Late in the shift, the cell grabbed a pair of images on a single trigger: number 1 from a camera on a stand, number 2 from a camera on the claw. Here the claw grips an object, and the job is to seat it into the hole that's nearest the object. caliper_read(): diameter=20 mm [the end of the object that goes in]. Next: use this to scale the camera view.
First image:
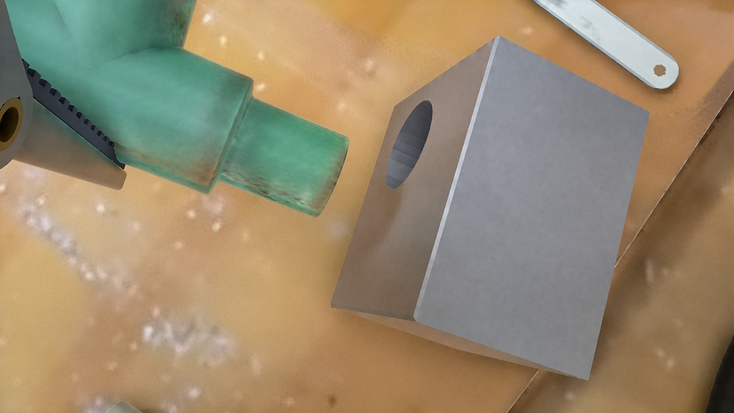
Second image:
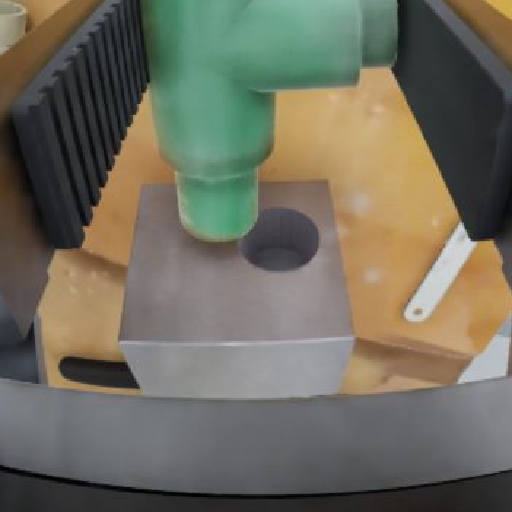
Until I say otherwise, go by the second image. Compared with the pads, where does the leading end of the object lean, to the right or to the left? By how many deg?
left, 2°
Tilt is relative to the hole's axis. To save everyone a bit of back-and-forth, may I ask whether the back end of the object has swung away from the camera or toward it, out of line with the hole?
Away
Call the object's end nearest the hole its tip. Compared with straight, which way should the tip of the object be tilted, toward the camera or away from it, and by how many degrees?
Away from the camera, 4°
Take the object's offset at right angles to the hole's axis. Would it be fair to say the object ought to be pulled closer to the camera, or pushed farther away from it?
pushed
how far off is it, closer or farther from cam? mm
closer, 4 mm
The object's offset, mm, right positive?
-16 mm
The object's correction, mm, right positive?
16 mm
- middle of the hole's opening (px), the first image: (408, 144)
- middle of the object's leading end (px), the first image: (332, 177)
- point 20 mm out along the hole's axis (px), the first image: (334, 113)
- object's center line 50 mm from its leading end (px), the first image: (113, 92)
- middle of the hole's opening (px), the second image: (278, 238)
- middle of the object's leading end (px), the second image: (219, 214)
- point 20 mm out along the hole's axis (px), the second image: (280, 190)
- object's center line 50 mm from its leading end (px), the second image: (208, 38)
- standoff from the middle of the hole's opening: 16 mm
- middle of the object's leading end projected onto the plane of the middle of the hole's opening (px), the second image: (222, 251)
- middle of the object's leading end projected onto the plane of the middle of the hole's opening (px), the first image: (396, 203)
